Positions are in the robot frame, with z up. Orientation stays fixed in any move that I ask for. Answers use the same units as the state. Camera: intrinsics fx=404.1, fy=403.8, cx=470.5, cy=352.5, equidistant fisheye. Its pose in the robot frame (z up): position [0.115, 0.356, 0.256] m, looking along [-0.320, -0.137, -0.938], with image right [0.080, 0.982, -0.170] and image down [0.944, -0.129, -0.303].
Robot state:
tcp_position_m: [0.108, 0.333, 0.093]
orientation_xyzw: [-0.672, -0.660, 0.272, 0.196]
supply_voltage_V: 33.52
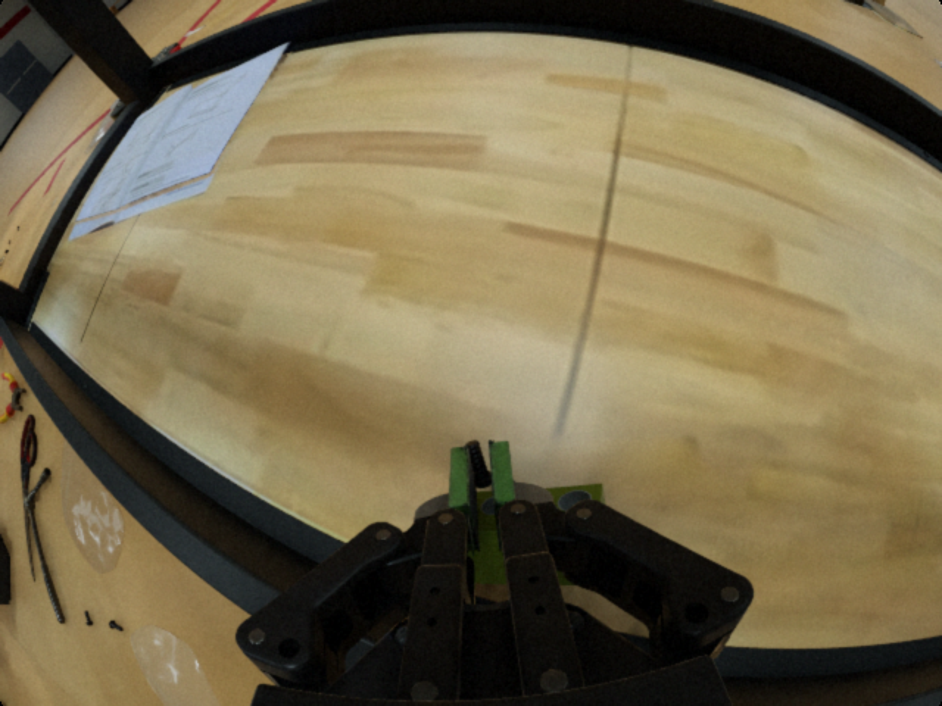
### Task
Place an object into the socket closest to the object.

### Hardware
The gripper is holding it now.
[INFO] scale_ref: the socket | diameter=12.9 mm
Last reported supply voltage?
33.52 V
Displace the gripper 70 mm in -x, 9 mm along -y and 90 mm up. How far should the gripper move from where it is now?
[-0.070, -0.009, 0.090]
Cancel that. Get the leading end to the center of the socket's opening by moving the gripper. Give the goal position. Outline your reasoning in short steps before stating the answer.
Now at [0.108, 0.333, 0.093]
Move by [0.009, 0.003, -0.006]
x: 0.108 + 0.009 = 0.117
y: 0.333 + 0.003 = 0.336
z: 0.093 - 0.006 = 0.087
Answer: [0.117, 0.336, 0.087]
